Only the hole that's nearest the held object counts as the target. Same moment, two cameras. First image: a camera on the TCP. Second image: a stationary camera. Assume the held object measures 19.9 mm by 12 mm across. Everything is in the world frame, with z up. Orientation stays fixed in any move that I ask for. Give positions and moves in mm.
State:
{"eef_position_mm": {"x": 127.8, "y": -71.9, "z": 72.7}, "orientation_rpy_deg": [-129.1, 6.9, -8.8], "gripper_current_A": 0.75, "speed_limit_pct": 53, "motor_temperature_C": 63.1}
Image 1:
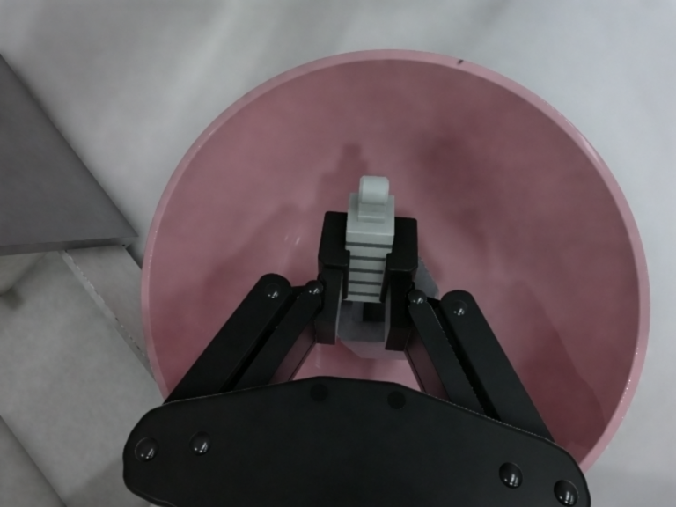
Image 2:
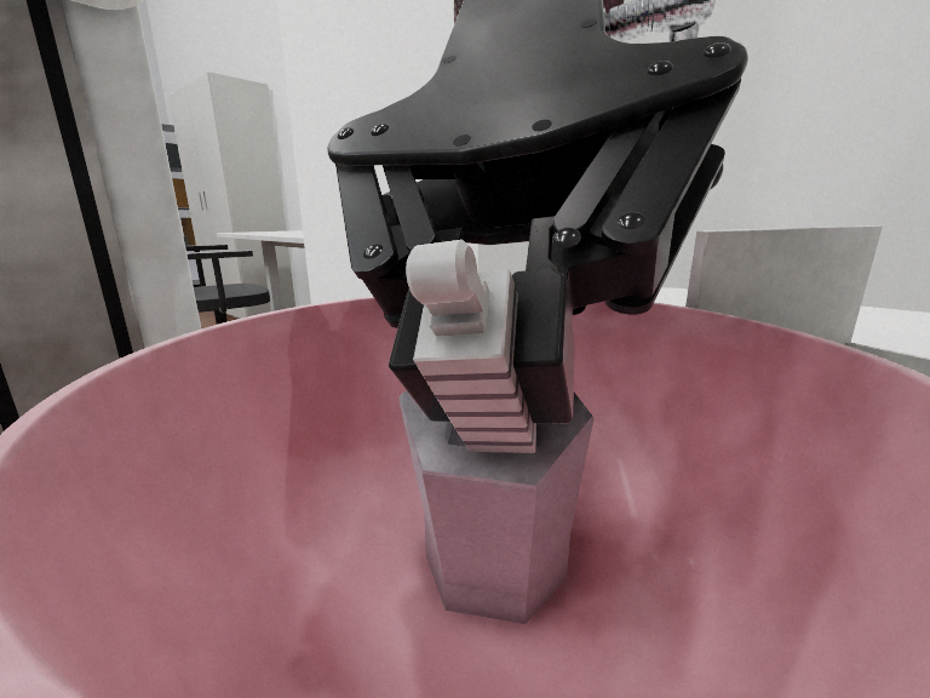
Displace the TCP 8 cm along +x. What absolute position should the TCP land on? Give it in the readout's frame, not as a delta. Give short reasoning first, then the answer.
Now at {"x": 127.8, "y": -71.9, "z": 72.7}
Move by {"x": 80.0, "y": 0.0, "z": 0.0}
x: 127.8 + 80.0 = 207.8
y: -71.9 + 0.0 = -71.9
z: 72.7 + 0.0 = 72.7
=> {"x": 207.8, "y": -71.9, "z": 72.7}
